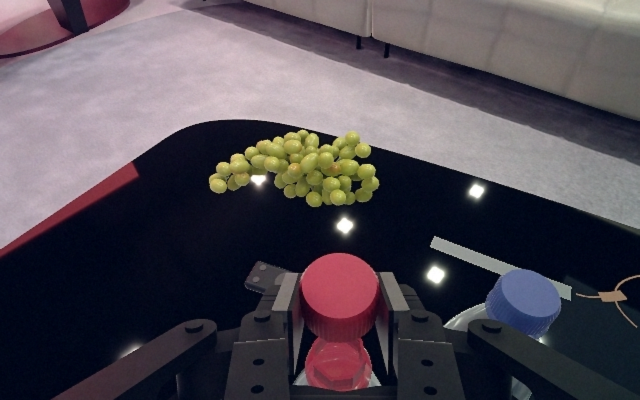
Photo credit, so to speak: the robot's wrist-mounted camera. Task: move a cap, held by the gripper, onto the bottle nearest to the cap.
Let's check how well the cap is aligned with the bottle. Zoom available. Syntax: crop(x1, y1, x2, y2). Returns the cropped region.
crop(250, 210, 440, 400)
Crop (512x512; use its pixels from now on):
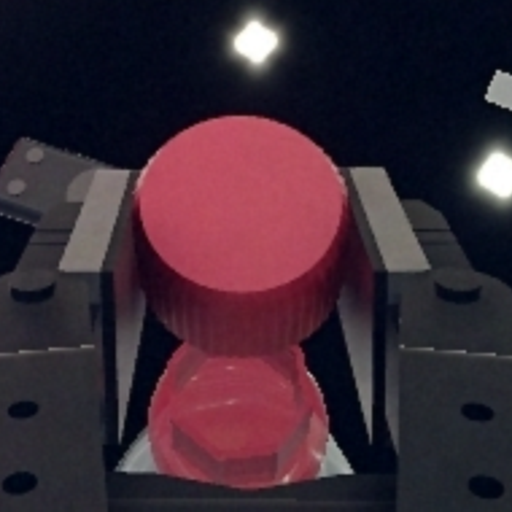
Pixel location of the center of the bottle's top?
[238, 384]
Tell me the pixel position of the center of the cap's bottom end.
[241, 256]
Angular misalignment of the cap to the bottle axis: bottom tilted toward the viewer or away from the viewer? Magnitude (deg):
Away, 1 degree
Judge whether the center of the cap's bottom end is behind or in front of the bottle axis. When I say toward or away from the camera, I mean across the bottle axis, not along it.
Behind
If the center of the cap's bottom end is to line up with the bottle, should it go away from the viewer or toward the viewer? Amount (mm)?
Toward, 4.6 mm
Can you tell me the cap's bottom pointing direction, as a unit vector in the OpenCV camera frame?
[0.04, 0.69, 0.72]
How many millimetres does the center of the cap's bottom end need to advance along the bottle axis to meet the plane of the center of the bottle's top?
33.9 mm
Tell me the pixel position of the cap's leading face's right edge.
[346, 258]
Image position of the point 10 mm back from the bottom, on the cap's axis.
[240, 221]
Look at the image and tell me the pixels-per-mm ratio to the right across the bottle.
6.0
